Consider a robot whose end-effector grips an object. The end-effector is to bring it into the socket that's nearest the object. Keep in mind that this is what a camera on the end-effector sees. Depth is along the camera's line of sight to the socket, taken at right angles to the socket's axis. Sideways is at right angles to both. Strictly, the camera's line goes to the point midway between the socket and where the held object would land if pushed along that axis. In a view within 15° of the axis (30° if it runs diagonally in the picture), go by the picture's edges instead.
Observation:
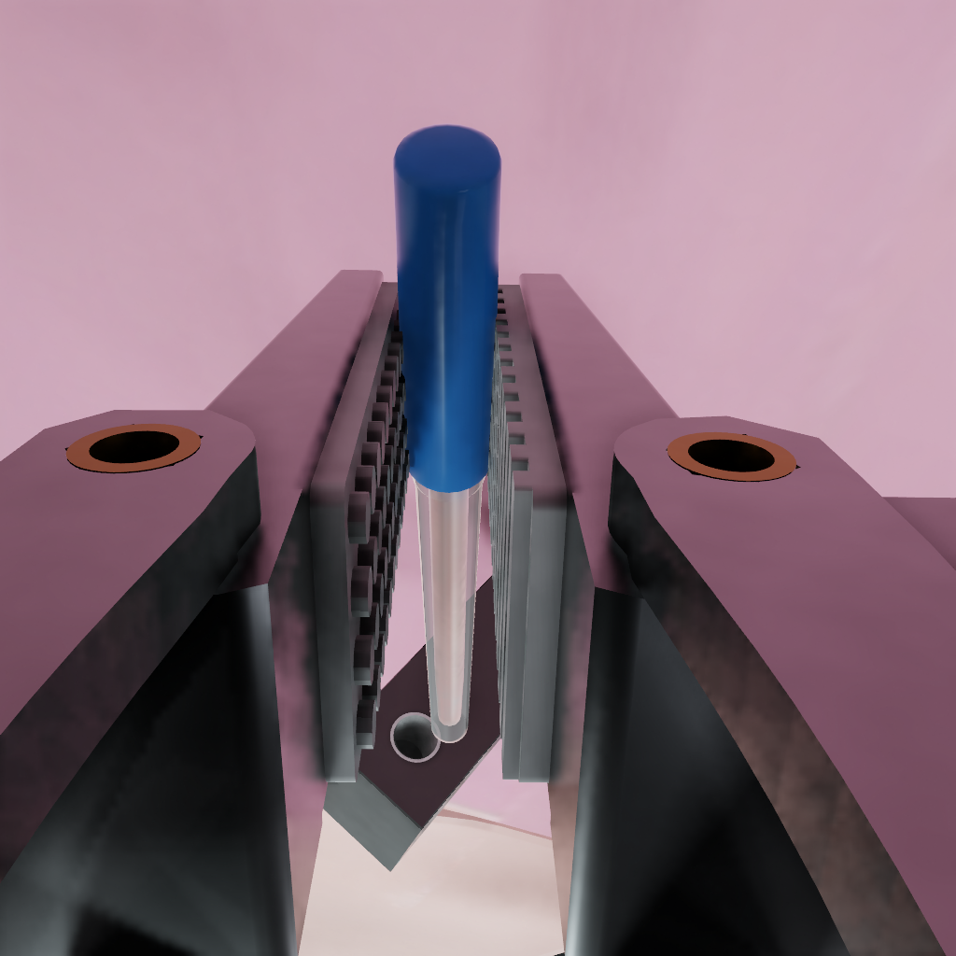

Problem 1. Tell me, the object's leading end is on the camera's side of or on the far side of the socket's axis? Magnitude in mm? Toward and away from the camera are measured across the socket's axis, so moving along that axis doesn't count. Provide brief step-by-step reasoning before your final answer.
Leading end at (449, 727), socket at (415, 736)
Gap along the axis ≈ 32.1 mm
Pushed straight in, it lands at (415, 781)
Its miss has a component of 37.9 px towards the camera
Scale that way ≈ 4.5 px/mm
Offset = 37.9 / 4.5 = 8.4 mm
Final answer: 8.4 mm to the camera's side

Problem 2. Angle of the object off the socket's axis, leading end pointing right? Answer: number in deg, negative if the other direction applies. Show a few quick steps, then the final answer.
Leading end at (449, 727)
50 mm back along its center line: (448, 598)
If it were straight, that would be at (527, 602)
The difference has a component of 69.6 px left
At about 6.99 px/mm, that's 69.6 / 6.99 = 10.0 mm
Its back end leans asin(10.0 / 50) = 12° that way, so its leading end points right
Final answer: 12

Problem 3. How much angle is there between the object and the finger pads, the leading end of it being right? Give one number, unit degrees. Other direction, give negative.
0

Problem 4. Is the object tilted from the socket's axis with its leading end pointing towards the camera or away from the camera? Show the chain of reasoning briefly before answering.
Leading end at (449, 727)
50 mm back along its center line: (448, 598)
If it were straight, that would be at (527, 602)
The difference has a component of 32.2 px towards the camera
At about 5.96 px/mm, that's 32.2 / 5.96 = 5.4 mm
Its back end leans asin(5.4 / 50) = 6° that way, so its leading end points away from the camera
Final answer: Away
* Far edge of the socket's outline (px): (426, 718)
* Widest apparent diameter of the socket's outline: 46 px
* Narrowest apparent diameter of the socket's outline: 43 px
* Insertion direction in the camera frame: [-0.25, 0.56, 0.79]
